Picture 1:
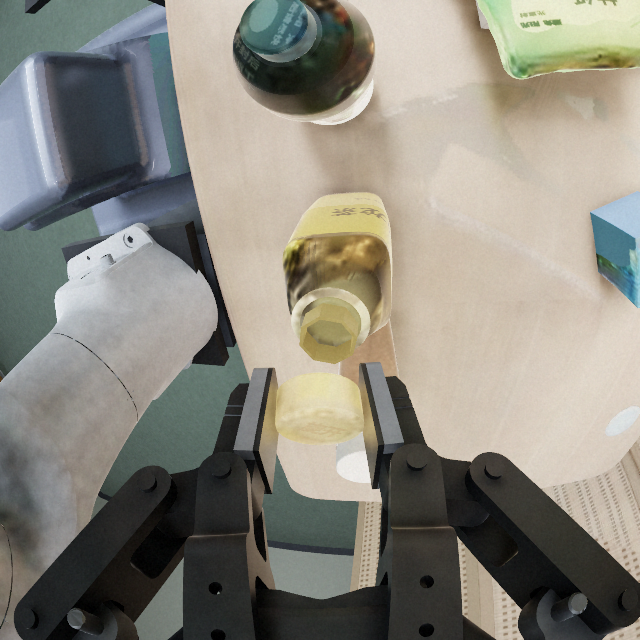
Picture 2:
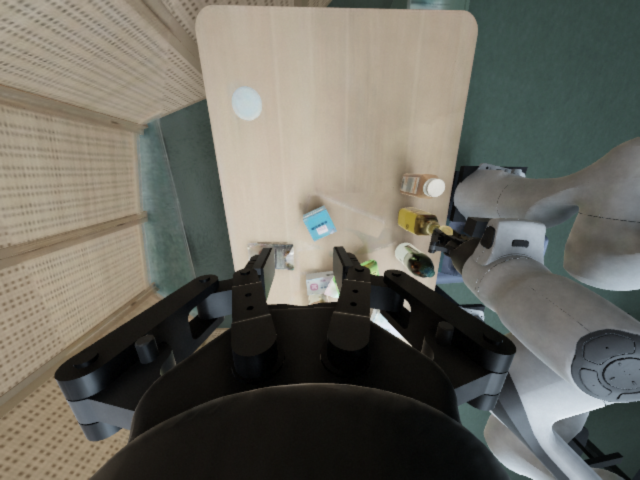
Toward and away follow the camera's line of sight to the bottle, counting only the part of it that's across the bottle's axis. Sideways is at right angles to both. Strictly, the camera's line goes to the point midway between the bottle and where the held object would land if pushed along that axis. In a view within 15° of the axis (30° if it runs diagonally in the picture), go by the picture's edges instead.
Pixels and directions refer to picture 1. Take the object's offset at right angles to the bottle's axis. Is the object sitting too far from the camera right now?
Yes
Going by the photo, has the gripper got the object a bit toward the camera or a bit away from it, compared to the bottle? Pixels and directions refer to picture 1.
A bit away from the camera, 3.2 mm.
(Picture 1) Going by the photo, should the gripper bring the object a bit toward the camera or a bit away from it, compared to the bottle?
A bit toward the camera, 3.2 mm.
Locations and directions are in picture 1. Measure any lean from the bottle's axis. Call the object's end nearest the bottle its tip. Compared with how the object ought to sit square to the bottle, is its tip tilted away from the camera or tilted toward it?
Toward it
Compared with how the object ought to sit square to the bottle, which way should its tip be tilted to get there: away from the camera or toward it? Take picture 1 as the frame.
Away from the camera
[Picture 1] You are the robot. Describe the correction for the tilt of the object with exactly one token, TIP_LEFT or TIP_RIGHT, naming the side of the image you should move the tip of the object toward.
TIP_RIGHT
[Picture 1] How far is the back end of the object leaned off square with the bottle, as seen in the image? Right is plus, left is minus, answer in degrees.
10°
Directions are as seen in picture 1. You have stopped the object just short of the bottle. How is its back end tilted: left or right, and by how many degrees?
Right, 10°
